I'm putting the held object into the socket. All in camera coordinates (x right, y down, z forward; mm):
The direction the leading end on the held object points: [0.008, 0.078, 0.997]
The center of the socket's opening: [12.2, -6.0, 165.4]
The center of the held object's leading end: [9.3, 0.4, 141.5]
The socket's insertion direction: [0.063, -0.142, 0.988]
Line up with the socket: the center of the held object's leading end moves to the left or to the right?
Right
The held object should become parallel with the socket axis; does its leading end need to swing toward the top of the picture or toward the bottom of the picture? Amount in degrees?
13° up
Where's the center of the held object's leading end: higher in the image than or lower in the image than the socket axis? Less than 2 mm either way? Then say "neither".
Lower
